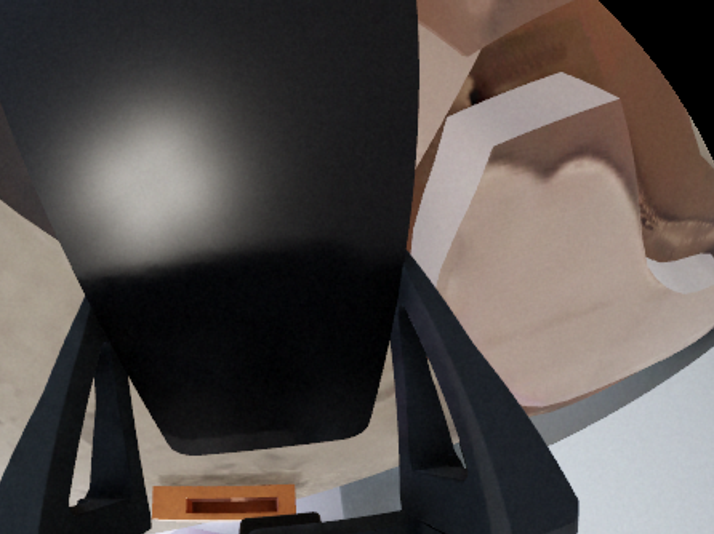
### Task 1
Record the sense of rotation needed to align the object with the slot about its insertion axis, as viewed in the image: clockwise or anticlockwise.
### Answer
clockwise
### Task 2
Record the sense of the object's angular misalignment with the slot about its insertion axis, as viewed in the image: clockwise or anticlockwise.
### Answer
anticlockwise
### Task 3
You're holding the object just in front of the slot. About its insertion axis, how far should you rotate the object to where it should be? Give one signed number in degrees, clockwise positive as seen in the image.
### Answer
+2.7°
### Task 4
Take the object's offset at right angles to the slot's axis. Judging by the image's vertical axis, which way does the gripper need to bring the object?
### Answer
Down
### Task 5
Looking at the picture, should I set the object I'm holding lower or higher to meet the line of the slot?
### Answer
lower
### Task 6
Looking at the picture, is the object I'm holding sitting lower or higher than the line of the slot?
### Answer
higher
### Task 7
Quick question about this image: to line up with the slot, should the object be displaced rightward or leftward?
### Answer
It should be displaced leftward.
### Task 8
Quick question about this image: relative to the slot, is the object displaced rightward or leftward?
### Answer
It's displaced rightward.
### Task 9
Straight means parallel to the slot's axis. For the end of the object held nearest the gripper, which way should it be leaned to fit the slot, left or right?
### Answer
right
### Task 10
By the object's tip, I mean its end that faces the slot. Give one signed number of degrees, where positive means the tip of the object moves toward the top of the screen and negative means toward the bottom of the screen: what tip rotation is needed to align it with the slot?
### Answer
15.3
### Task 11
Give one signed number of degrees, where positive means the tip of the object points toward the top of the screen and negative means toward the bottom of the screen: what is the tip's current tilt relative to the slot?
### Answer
-15.3
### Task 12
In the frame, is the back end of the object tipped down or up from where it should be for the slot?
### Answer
up
